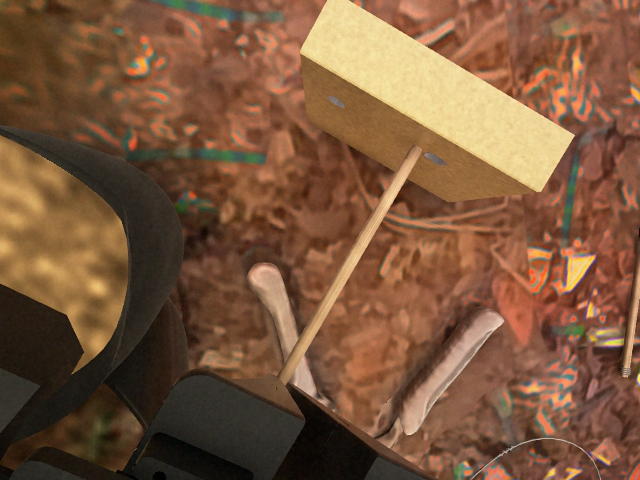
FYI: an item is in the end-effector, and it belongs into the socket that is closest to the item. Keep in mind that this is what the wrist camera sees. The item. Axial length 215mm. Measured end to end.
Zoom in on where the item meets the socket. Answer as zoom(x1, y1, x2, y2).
zoom(370, 110, 470, 210)
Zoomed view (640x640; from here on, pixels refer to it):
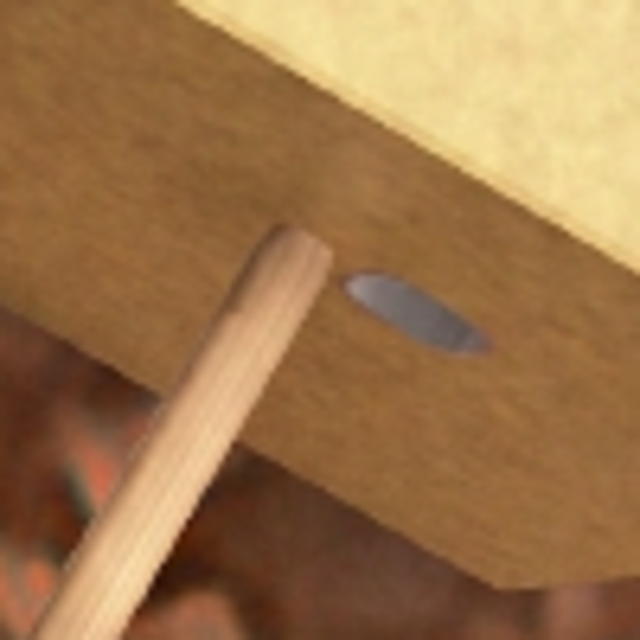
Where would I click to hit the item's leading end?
(301, 242)
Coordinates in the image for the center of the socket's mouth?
(415, 314)
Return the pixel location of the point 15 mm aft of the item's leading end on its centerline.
(188, 436)
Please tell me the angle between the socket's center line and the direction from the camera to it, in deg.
73
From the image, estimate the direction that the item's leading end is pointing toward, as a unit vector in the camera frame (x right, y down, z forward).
[0.50, -0.86, 0.01]
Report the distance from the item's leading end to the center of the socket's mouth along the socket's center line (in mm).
0.9
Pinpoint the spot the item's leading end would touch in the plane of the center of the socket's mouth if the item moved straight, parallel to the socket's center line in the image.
(308, 229)
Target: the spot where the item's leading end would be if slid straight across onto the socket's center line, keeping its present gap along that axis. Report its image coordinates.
(408, 326)
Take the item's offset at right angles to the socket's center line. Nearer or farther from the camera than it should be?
nearer
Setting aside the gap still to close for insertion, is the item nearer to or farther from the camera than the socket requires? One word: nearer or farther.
nearer
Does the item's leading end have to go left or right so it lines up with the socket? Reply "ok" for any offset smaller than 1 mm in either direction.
Right
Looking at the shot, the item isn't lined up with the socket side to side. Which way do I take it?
Right
